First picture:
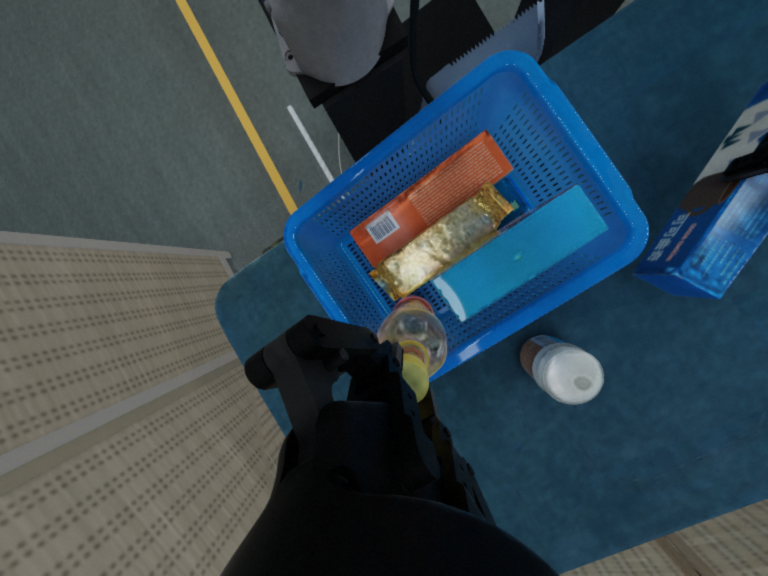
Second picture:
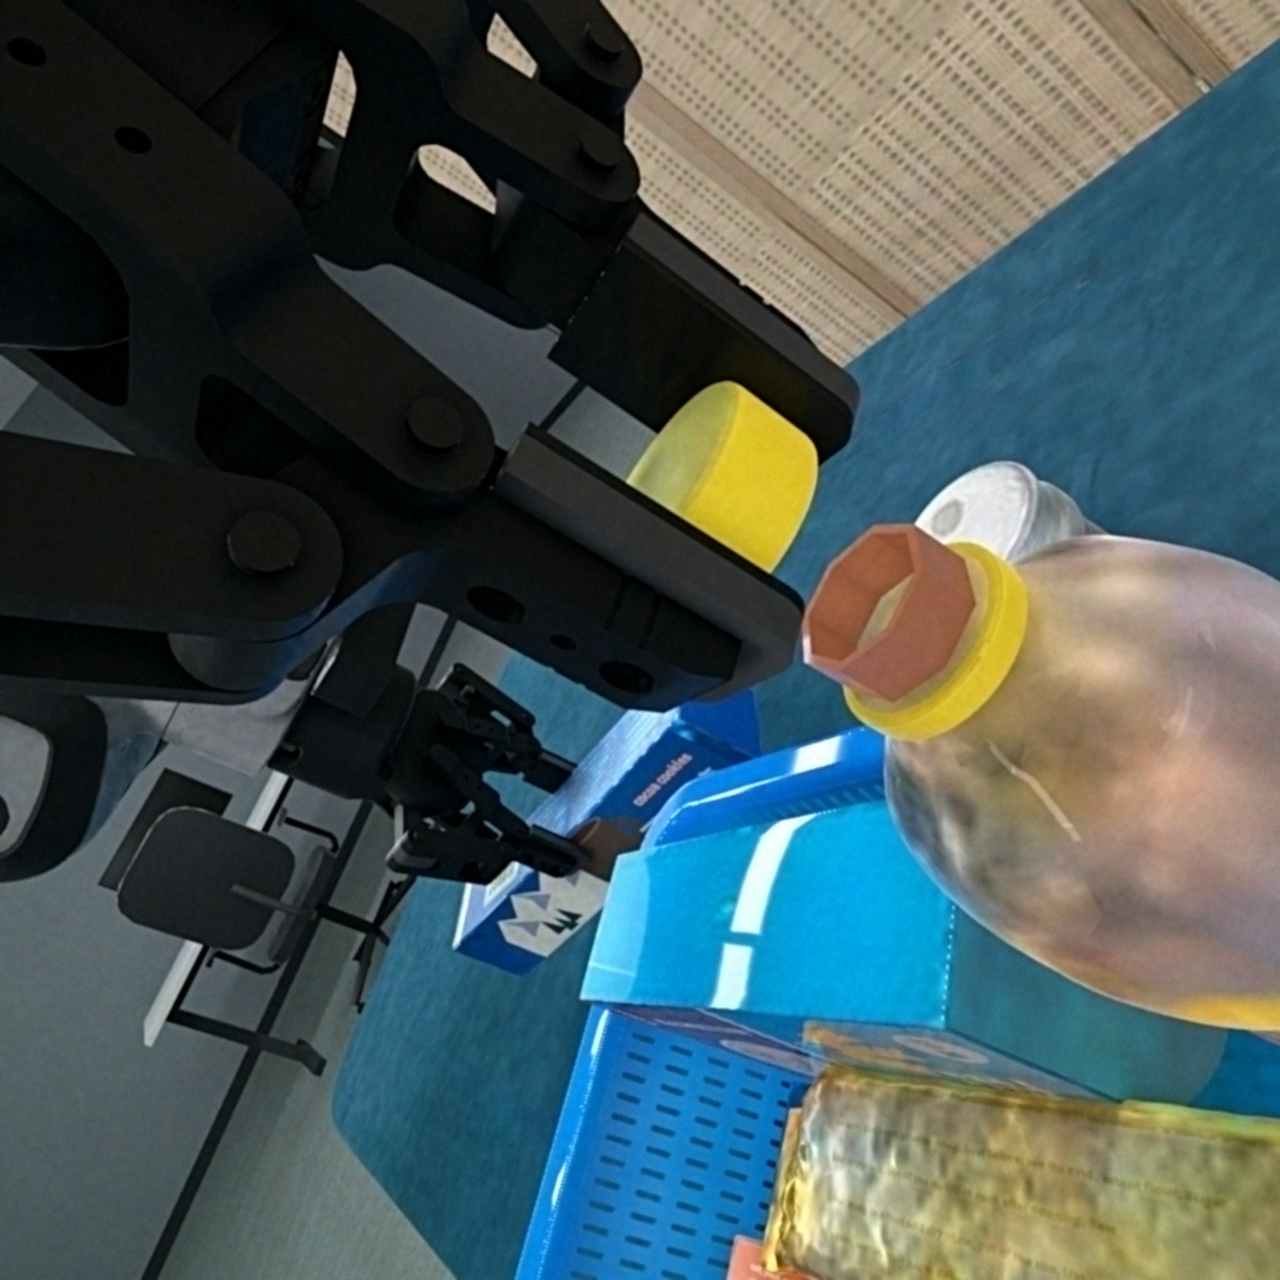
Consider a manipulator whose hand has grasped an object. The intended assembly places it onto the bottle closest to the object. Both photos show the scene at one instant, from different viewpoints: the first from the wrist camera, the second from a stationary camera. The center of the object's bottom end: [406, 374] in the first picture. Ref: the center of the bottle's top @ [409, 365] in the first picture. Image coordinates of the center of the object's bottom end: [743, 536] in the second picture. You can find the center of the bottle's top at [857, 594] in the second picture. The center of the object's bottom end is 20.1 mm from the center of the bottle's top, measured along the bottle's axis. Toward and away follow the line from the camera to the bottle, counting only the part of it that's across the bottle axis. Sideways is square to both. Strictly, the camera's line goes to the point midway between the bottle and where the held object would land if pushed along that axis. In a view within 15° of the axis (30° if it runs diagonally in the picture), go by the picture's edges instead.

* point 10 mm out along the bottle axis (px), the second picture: [802, 560]
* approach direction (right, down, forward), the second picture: [0.82, 0.45, 0.34]
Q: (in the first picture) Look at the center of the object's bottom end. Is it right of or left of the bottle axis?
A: left
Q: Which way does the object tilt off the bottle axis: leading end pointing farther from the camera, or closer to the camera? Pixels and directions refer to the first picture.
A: closer
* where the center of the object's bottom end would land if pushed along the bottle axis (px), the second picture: [858, 608]
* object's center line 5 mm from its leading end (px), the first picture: [405, 377]
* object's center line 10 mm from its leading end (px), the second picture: [681, 494]
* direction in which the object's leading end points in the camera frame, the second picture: [0.81, 0.48, 0.34]
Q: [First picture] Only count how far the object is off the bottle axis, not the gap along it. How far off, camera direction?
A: 1.6 mm too close to the camera.
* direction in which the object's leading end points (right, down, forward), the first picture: [0.13, -0.11, 0.99]
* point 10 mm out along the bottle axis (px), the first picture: [409, 370]
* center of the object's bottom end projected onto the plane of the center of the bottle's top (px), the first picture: [407, 362]
